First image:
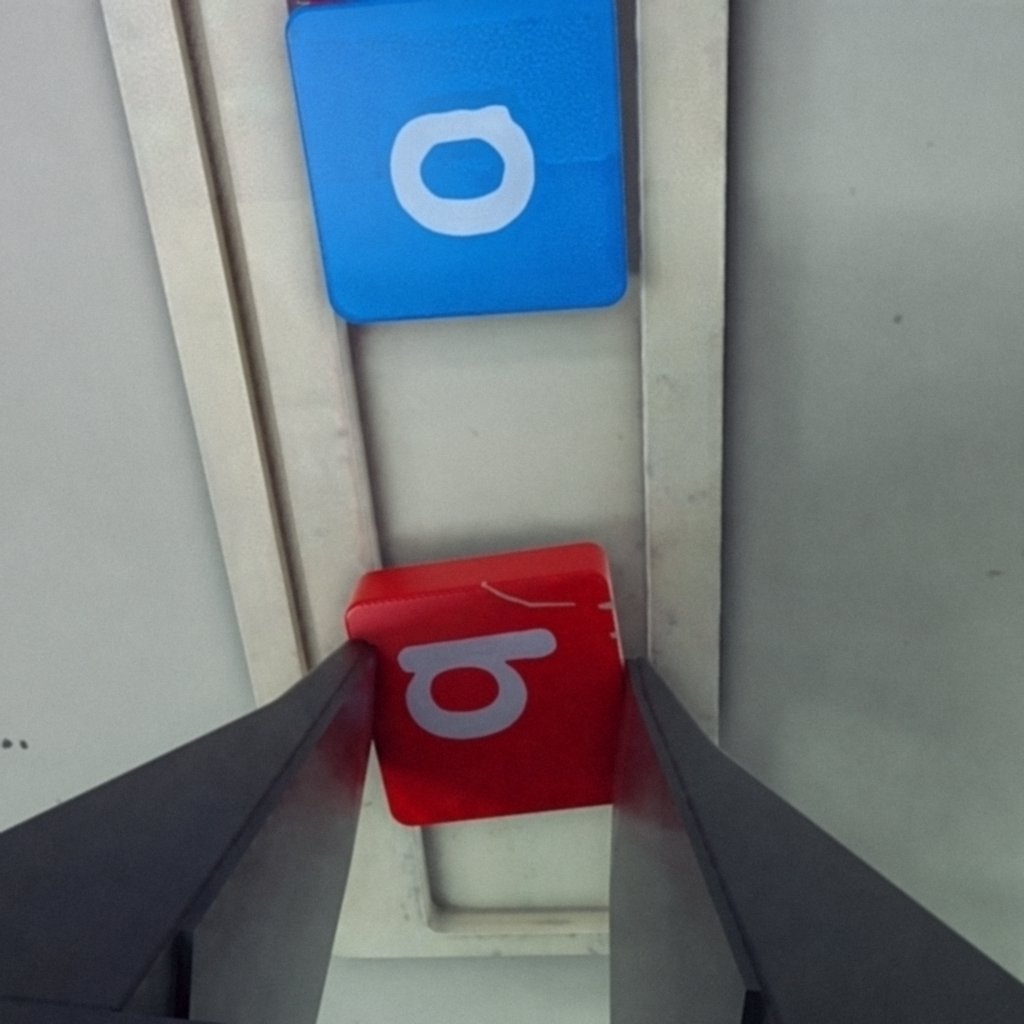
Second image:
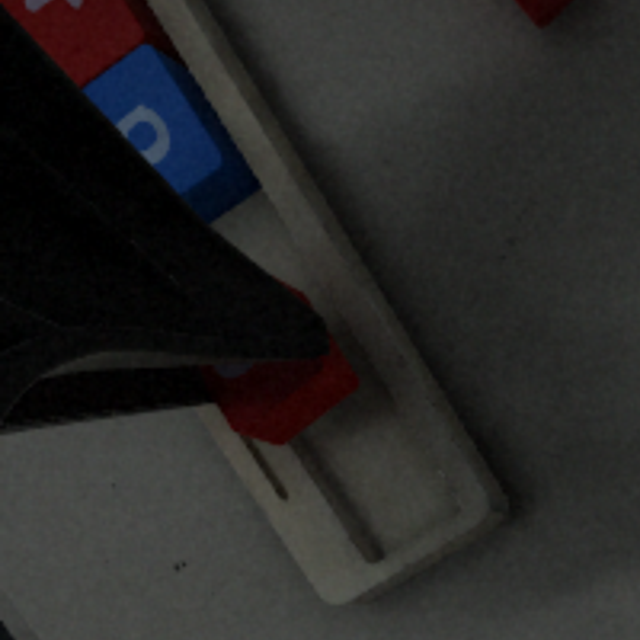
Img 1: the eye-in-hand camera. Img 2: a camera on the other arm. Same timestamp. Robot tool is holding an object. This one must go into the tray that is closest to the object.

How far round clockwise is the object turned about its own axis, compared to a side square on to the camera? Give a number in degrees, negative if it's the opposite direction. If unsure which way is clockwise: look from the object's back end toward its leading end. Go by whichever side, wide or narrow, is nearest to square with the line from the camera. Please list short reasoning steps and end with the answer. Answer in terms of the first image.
Across its leading end, its midline runs from (378, 684) to (623, 653)
Square to the camera, that would run from (376, 655) to (622, 682)
So it's rolled about 15° counterclockwise
Answer: -15
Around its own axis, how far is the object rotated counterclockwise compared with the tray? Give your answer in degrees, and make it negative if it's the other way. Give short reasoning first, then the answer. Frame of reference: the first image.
Across its leading end, its midline runs from (378, 684) to (623, 653)
Matched to the tray, that would run from (376, 673) to (624, 664)
So it's rolled about 6° counterclockwise
Answer: 6
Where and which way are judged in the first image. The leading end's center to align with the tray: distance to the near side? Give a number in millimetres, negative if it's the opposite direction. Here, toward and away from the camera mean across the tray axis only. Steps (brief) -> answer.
The first image: leading end at (499, 669), tray at (517, 652)
The second image: leading end at (290, 370), tray at (308, 370)
Let g be the gap along the axis, d the offset away from the first image's camera, and s the offset to the right in the first image
s ≈ -2.1 mm
In the first image it looks 2.3 mm out along the axis: 0.59 g + 0.81 d + 0.01 s = 2.3
In the second image it looks 3.4 mm out along the axis: 0.74 g - 0.42 d - 0.52 s = 3.4
Solving: g = 3.4 mm, d = 0.4 mm
Answer: 0.4
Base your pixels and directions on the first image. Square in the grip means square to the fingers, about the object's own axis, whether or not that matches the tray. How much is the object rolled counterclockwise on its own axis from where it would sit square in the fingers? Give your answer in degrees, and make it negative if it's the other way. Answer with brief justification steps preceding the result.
Across its leading end, its midline runs from (378, 684) to (623, 653)
Square in the fingers, that would run from (376, 656) to (623, 682)
So it's rolled about 15° counterclockwise
Answer: 15
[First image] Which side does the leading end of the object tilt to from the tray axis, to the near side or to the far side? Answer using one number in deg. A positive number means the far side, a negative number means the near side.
8
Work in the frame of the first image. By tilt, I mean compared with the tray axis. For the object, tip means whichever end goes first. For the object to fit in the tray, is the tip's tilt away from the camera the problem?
Yes
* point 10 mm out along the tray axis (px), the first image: (513, 701)
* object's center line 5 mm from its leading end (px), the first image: (497, 688)
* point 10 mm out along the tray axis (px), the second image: (268, 355)
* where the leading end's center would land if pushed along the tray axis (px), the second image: (303, 374)
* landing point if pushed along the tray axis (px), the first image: (500, 653)
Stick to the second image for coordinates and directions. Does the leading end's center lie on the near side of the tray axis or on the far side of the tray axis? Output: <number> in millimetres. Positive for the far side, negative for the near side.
1.4
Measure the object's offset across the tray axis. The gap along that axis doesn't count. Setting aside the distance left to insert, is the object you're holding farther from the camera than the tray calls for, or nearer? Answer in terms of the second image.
Farther
